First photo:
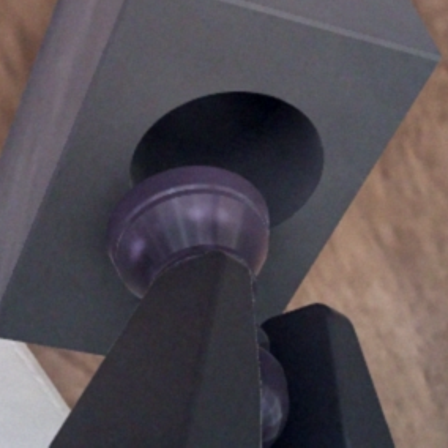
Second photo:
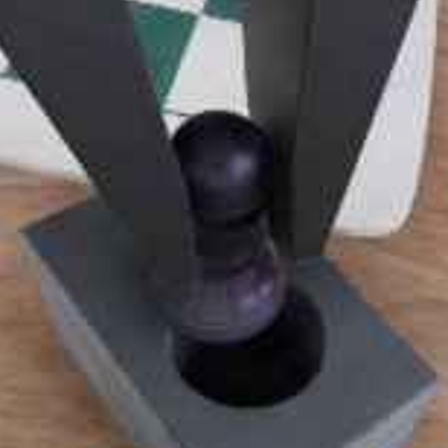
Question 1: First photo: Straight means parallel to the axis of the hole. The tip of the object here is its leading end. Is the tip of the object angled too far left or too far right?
Too far left
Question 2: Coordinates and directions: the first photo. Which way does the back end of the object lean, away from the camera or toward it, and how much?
Toward the camera, 2 degrees.
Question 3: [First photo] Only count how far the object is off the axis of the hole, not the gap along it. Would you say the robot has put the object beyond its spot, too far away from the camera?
Yes
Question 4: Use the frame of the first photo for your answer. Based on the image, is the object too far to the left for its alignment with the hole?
Yes
